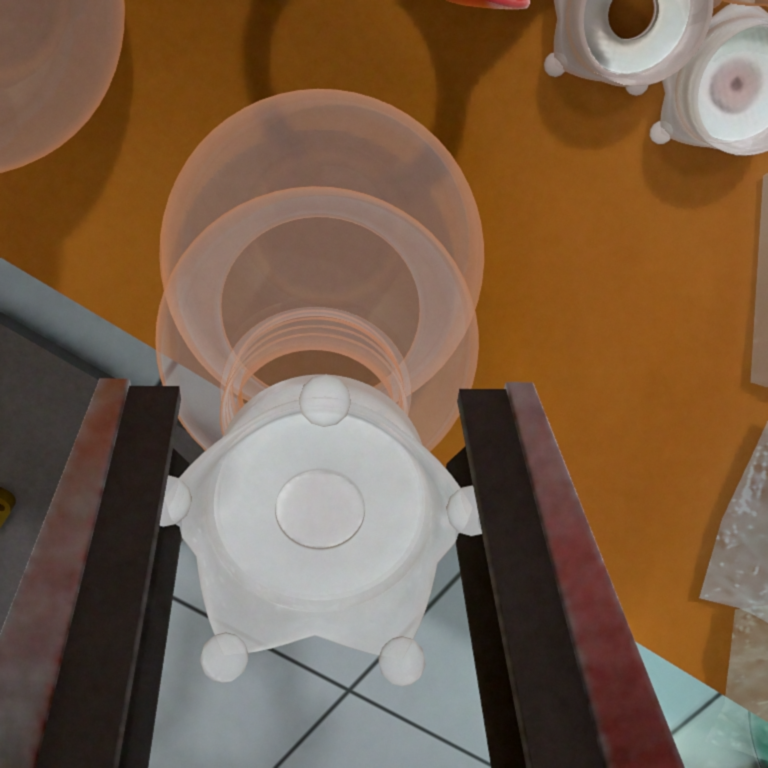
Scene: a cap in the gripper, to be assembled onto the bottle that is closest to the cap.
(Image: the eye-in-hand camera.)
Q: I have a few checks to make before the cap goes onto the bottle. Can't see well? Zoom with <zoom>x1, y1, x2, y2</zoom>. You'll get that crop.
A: <zoom>120, 230, 570, 680</zoom>
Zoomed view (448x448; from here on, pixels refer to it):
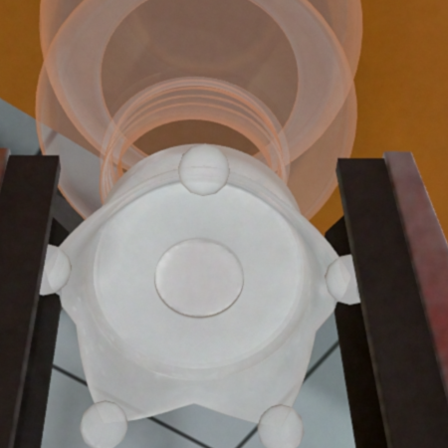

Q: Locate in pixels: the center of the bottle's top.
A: x=192, y=193

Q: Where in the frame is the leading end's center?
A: x=200, y=243

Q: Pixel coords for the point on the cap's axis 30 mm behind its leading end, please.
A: x=197, y=323

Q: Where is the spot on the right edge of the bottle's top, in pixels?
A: x=284, y=197

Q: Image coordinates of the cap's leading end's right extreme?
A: x=304, y=247

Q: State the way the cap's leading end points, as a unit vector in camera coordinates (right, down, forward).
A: [-0.05, -0.30, 0.95]

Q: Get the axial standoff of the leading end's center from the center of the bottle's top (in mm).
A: 15.7 mm

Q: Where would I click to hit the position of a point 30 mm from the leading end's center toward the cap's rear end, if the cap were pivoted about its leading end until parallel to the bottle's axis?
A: x=196, y=349

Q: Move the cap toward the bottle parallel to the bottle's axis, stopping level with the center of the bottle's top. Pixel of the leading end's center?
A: x=202, y=201

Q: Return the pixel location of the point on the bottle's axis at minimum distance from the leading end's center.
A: x=190, y=234

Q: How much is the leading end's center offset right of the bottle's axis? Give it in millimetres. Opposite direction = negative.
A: 2.0

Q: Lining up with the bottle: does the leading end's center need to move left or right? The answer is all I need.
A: left

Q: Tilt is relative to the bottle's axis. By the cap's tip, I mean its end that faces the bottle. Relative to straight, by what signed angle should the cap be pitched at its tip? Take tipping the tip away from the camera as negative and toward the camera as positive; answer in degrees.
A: +8.9°

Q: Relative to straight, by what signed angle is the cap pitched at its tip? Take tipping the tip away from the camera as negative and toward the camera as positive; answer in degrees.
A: -8.9°

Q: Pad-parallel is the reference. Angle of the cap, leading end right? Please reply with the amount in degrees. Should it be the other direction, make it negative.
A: 1.8

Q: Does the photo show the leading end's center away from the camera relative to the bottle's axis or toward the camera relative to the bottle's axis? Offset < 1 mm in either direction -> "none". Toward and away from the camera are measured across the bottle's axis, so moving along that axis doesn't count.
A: away
